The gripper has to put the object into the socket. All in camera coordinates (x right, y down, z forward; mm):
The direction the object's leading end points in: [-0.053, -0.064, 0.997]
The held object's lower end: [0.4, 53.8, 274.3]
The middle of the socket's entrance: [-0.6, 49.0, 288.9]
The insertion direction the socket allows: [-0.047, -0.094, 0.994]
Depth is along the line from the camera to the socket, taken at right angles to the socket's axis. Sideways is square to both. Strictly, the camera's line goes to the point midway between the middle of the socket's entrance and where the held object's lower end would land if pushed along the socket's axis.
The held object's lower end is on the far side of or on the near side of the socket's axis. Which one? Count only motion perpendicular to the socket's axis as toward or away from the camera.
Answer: far side

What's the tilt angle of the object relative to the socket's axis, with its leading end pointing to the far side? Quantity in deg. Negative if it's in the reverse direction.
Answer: 2

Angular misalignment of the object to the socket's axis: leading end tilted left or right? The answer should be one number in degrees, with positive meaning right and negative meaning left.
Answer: -1
